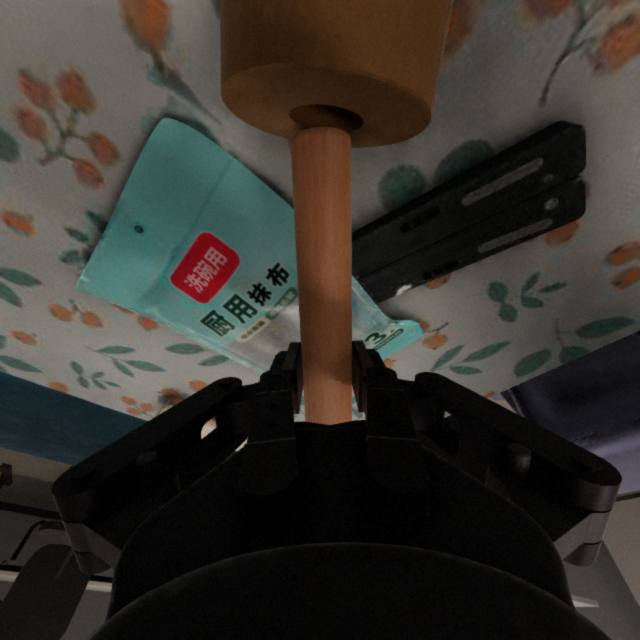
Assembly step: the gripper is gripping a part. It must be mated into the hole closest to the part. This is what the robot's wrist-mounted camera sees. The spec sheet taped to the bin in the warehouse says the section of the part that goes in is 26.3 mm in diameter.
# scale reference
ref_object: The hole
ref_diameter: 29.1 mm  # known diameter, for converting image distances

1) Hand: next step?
Swing the part's rear end 7.6 degrees left, pivoting on its leading end. Move the part 1.9 mm right and 10.0 mm towards the camera. Then guide it straight in.
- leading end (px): [320, 135]
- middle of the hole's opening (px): [326, 119]
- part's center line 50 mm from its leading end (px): [323, 254]
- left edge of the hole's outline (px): [289, 115]
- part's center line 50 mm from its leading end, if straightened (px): [310, 254]
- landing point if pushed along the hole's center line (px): [321, 127]
